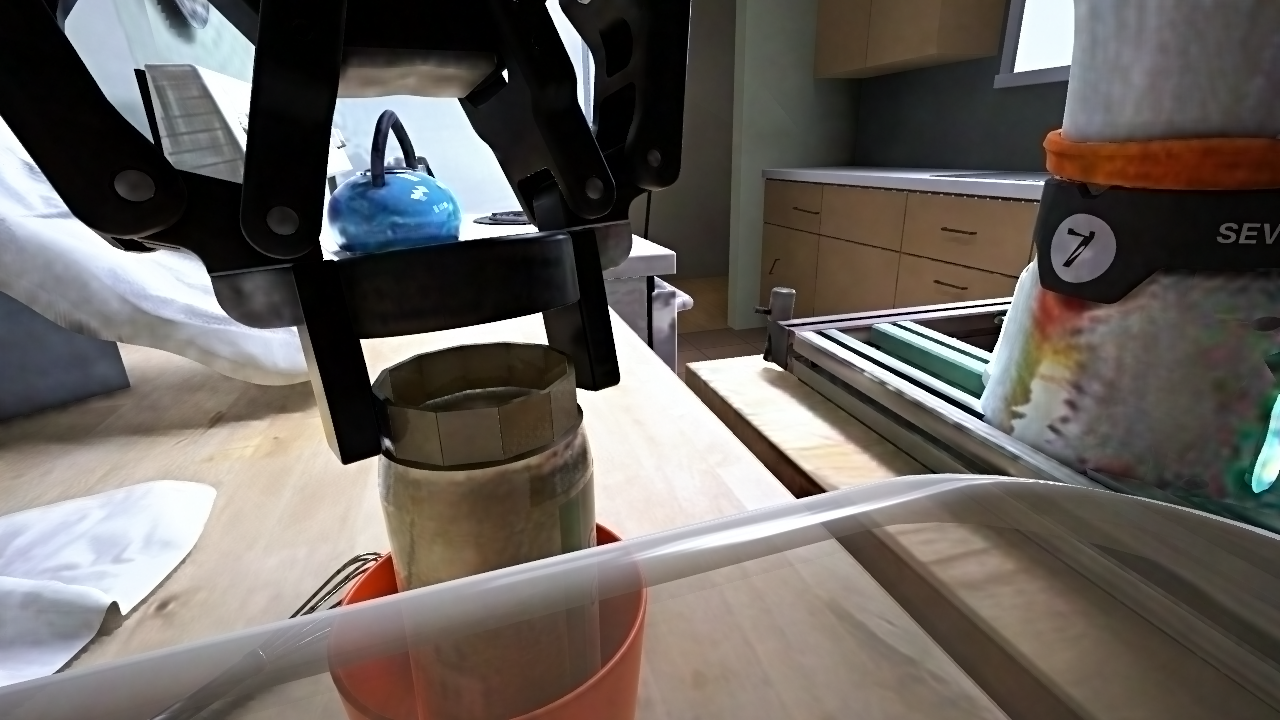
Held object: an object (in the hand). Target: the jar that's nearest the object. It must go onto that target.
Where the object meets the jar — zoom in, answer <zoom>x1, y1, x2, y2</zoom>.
<zoom>310, 190, 650, 530</zoom>
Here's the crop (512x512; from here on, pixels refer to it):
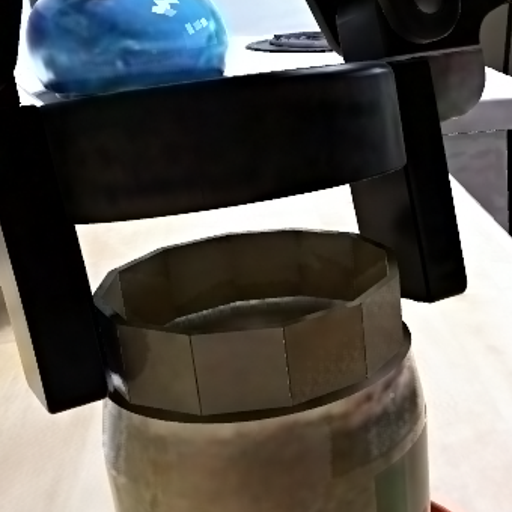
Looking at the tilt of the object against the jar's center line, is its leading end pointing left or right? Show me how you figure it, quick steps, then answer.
Leading end at x=237, y=192
10 mm back along its center line: x=223, y=122
If it were straight, that would be at x=229, y=122
The difference has a component of 5.0 px left
At about 7.49 px/mm, that's 5.0 / 7.49 = 0.7 mm
Its upper end leans asin(0.7 / 10) = 4° that way, so its leading end points right
Final answer: right
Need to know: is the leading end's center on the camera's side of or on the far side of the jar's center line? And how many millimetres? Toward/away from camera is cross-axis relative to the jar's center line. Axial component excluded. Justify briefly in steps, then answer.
Leading end at x=237, y=192, jar at x=251, y=272
Gap along the axis ≈ 11.4 mm
Pushed straight on, it lands at x=246, y=268
Its miss has a component of 5.2 px away from the camera
Scale that way ≈ 2.28 px/mm
Offset = 5.2 / 2.28 = 2.3 mm
Final answer: far side, 2.3 mm
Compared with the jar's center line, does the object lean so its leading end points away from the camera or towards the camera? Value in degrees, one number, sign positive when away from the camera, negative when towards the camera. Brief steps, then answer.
Leading end at x=237, y=192
10 mm back along its center line: x=223, y=122
If it were straight, that would be at x=229, y=122
The difference has a component of 1.9 px away from the camera
At about 1.31 px/mm, that's 1.9 / 1.31 = 1.5 mm
Its upper end leans asin(1.5 / 10) = 9° that way, so its leading end points towards the camera
Final answer: -9
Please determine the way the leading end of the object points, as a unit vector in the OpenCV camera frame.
[0.13, 0.97, 0.22]
